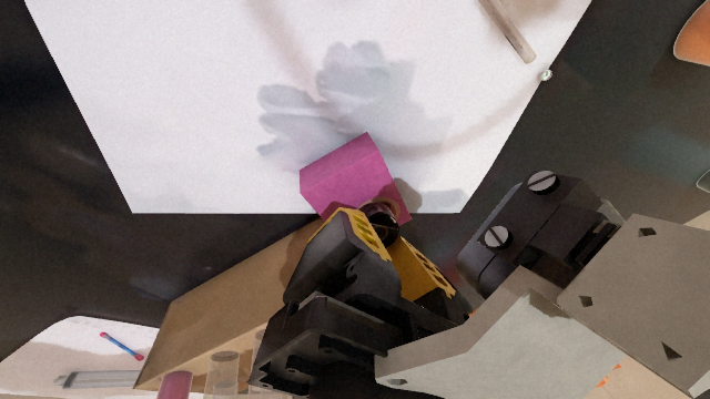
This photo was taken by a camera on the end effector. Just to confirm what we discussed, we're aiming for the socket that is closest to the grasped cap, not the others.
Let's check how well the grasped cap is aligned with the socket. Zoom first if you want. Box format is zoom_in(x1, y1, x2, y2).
zoom_in(300, 170, 420, 290)
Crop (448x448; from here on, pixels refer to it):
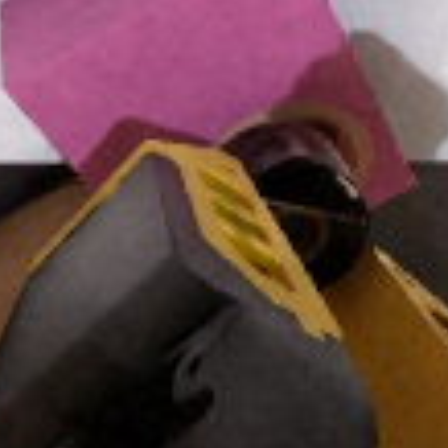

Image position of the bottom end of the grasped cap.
(273, 187)

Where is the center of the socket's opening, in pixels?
(286, 174)

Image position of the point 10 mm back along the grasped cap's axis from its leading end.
(283, 210)

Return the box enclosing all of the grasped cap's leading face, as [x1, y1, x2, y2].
[201, 120, 343, 250]

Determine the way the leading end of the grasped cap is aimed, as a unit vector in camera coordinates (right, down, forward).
[-0.13, -0.38, 0.91]

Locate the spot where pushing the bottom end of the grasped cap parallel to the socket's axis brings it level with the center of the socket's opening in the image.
(267, 173)

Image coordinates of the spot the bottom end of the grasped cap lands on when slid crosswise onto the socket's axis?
(292, 188)

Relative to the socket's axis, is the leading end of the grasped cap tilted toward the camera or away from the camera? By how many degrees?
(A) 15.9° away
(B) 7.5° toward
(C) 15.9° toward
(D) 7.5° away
A

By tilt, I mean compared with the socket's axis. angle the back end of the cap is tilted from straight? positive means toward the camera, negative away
+15.9°

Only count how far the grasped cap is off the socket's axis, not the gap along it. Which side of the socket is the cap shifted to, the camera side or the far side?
The camera side, 2.5 mm.

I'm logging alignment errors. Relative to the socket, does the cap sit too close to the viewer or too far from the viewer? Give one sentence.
It sits too close to the viewer.

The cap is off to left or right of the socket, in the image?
Left
